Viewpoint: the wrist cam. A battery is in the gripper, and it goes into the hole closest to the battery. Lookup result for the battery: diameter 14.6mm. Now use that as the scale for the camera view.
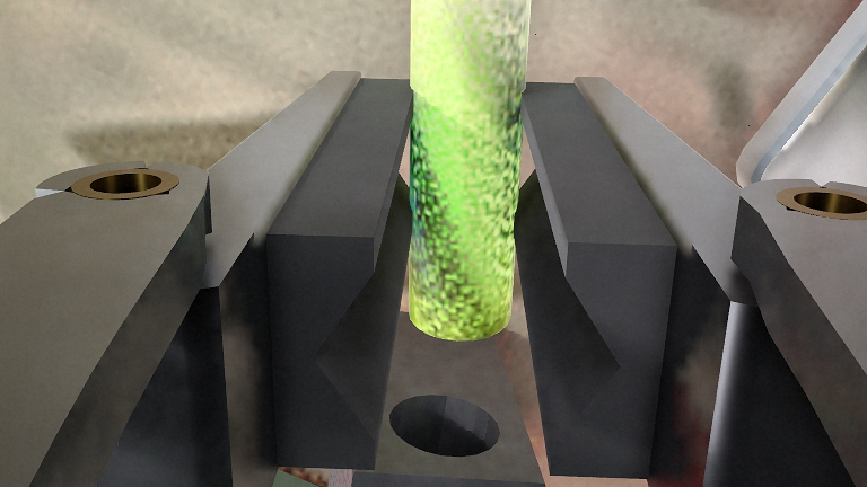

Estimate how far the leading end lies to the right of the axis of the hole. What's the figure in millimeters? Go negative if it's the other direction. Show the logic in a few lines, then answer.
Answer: Leading end at (459, 317), hole at (444, 424)
Gap along the axis ≈ 18.3 mm
Pushed straight in, it lands at (441, 425)
Its miss has a component of 3.2 px left
Scale that way ≈ 6.59 px/mm
Offset = 3.2 / 6.59 = 0.5 mm
Answer: -0.5
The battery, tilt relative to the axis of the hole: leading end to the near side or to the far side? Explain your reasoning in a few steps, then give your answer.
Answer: If it were straight, the battery would be seen about 65° from end-on
It's seen about 61° from end-on
Its rear end leans 65 - 61 = 4° to the near side, so its leading end points to the far side
Answer: far side
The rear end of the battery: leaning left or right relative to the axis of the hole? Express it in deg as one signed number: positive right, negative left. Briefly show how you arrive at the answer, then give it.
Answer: Leading end at (459, 317)
30 mm back along its center line: (466, 116)
If it were straight, that would be at (493, 114)
The difference has a component of 26.3 px left
At about 7.6 px/mm, that's 26.3 / 7.6 = 3.5 mm
Its rear end leans asin(3.5 / 30) = 7° that way, so its leading end points right
Answer: -7
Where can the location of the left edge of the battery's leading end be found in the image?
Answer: (408, 313)
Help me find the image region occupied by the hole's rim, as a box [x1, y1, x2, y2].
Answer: [389, 395, 500, 456]
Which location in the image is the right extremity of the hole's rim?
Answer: (500, 434)
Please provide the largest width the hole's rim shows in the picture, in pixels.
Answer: 112
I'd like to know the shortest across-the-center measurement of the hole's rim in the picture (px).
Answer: 59
